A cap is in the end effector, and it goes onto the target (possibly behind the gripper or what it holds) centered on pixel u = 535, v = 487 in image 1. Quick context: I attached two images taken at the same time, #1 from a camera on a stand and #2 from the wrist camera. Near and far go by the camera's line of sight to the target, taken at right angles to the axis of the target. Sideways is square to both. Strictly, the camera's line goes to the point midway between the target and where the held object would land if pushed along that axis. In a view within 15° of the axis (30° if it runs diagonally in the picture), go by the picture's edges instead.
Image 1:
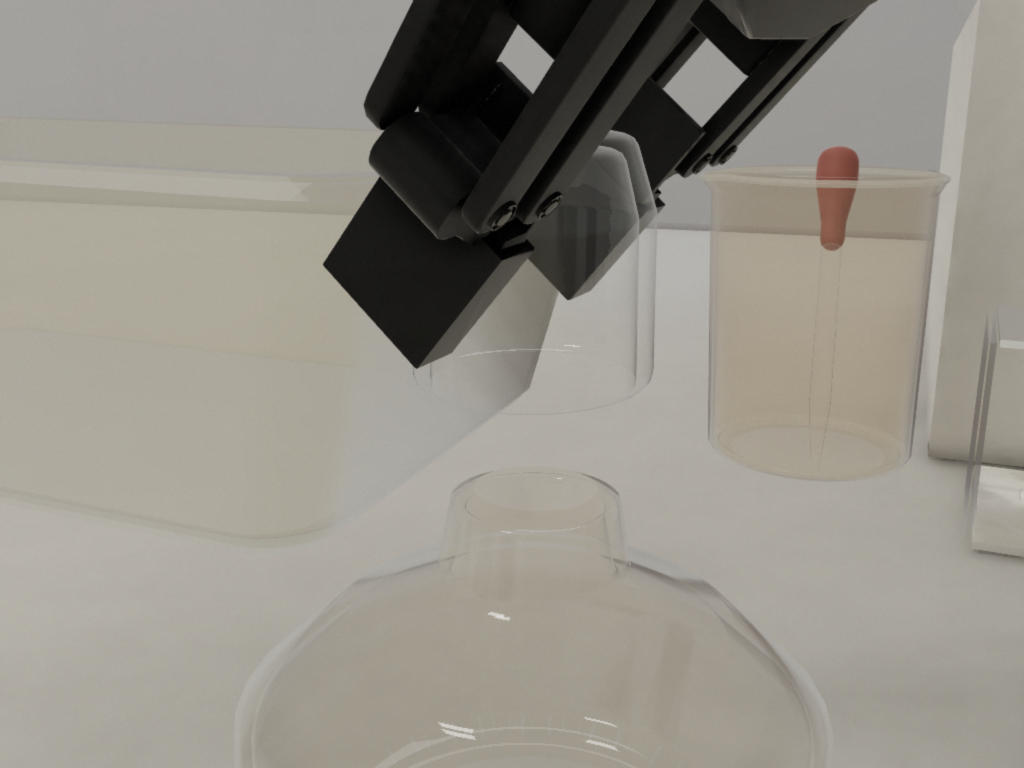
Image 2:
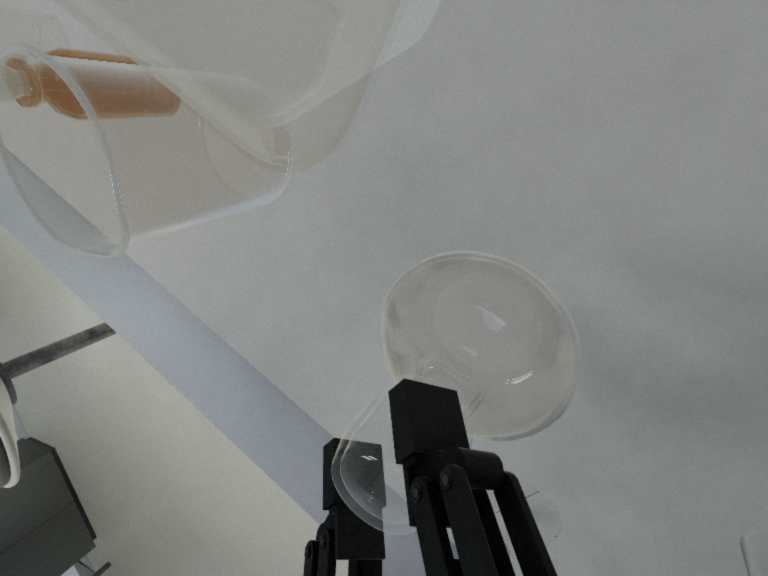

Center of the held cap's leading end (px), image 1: [533, 383]
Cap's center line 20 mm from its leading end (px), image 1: [531, 243]
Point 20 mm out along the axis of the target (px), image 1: [536, 353]
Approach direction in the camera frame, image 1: [0.00, 0.96, 0.26]
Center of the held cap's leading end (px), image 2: [425, 416]
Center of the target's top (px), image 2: [440, 397]
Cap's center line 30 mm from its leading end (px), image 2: [381, 480]
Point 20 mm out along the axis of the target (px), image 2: [419, 431]
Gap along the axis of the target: 15.0 mm
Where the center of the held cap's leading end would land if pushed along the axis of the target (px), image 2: [441, 391]
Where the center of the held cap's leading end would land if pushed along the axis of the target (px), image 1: [532, 481]

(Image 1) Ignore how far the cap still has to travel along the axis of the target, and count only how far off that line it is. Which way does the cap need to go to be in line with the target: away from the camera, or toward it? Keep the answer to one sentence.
It needs to go toward the camera.

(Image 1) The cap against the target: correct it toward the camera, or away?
toward the camera

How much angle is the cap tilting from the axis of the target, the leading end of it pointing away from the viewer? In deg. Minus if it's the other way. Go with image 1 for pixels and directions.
1

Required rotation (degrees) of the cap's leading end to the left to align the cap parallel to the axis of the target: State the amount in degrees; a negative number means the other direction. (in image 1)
1

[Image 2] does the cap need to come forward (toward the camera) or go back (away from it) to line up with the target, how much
back, 2.1 mm
